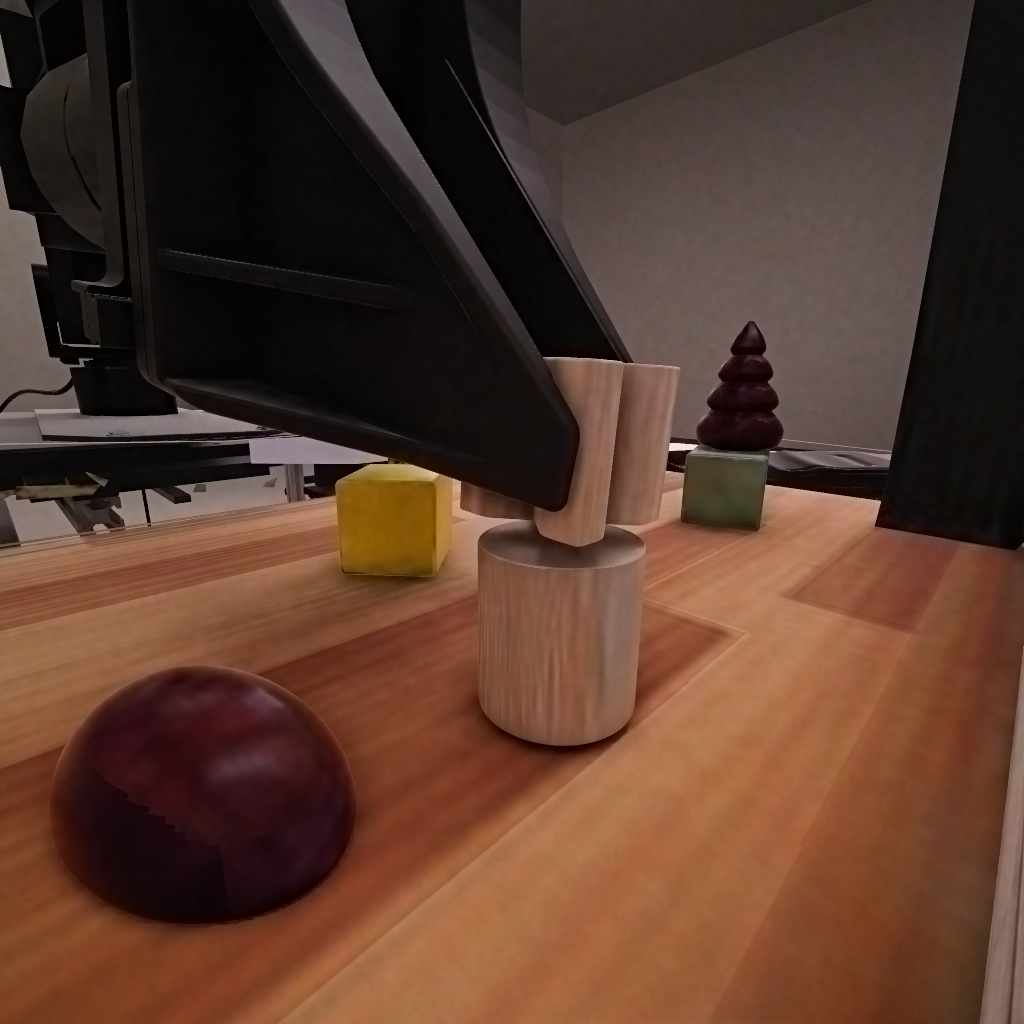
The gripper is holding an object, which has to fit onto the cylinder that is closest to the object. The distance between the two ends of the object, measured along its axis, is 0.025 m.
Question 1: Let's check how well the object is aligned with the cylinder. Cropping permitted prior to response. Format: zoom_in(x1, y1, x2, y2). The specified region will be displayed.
zoom_in(370, 250, 740, 620)
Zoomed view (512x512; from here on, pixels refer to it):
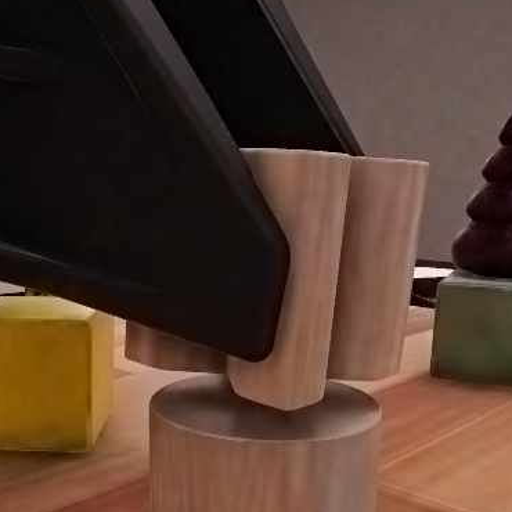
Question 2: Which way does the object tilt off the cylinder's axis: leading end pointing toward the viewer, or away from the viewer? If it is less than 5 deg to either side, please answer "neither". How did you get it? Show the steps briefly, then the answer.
If it were straight, the object would be seen about 76° from end-on
It's seen about 75° from end-on
Its top leans 76 - 75 = 1° toward the viewer, so its leading end points away from the viewer
Answer: neither
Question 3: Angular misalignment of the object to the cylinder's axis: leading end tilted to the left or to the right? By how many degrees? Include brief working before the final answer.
Leading end at [262, 365]
20 mm back along its center line: [278, 197]
If it were straight, that would be at [268, 197]
The difference has a component of 10.1 px to the right
At about 8.76 px/mm, that's 10.1 / 8.76 = 1.2 mm
Its top leans asin(1.2 / 20) = 3° that way, so its leading end points to the left
Answer: Left, 3 deg
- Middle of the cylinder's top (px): [264, 400]
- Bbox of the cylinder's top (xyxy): [149, 370, 383, 440]
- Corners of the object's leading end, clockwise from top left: [119, 357], [245, 332], [403, 373], [288, 414]
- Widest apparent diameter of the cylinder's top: 234 px
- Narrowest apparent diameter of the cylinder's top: 69 px
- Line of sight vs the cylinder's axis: 73 deg
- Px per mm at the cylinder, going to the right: 8.2
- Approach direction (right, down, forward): [-0.01, 0.97, 0.25]
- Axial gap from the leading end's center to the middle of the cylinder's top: 4.2 mm
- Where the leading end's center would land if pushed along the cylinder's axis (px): [261, 399]
